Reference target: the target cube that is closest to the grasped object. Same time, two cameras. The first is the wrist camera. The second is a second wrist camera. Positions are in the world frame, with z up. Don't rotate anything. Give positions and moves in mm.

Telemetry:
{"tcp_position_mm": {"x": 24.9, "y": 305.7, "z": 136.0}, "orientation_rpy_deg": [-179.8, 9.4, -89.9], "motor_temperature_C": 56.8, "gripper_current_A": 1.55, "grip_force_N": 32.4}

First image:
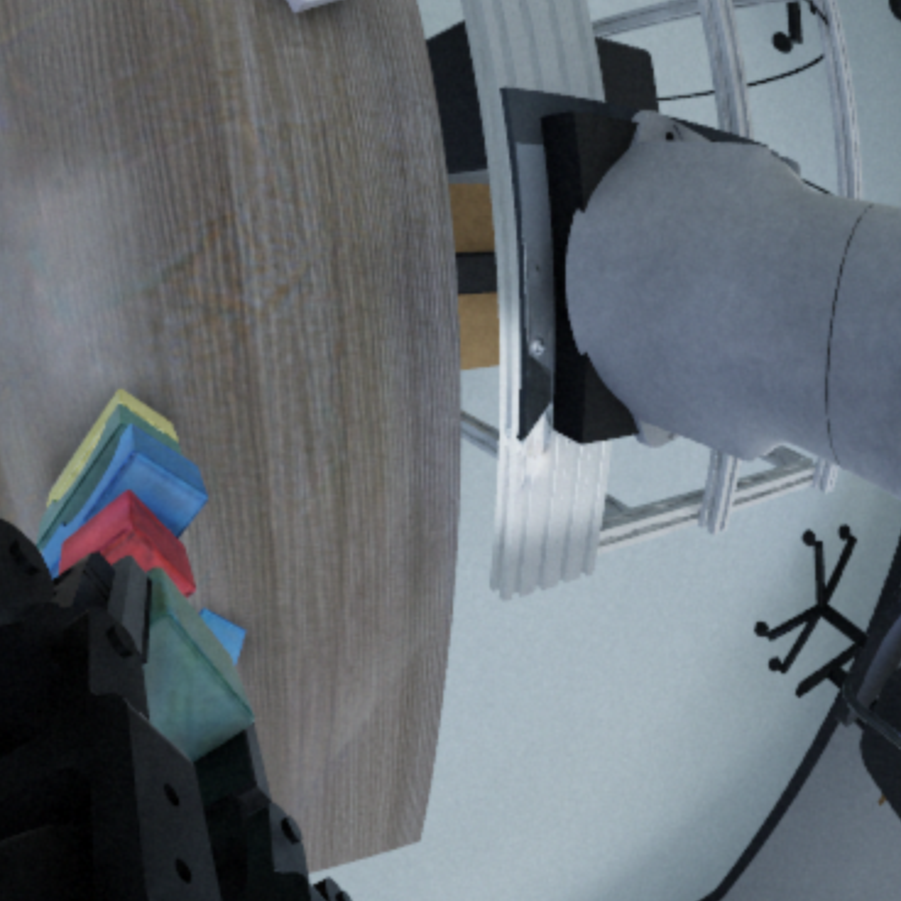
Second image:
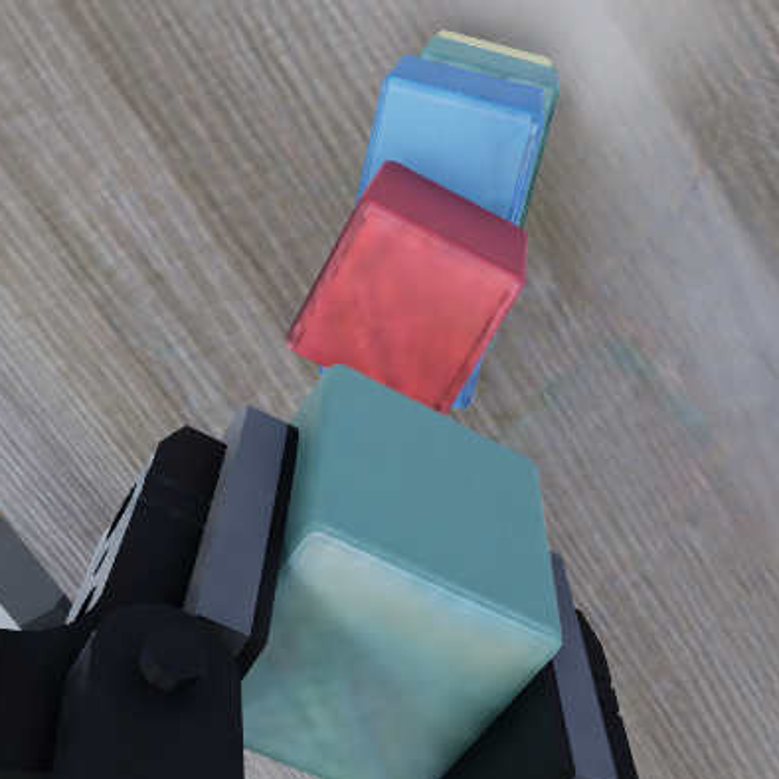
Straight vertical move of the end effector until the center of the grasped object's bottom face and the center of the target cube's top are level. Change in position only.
{"x": 0.0, "y": 0.0, "z": -40.7}
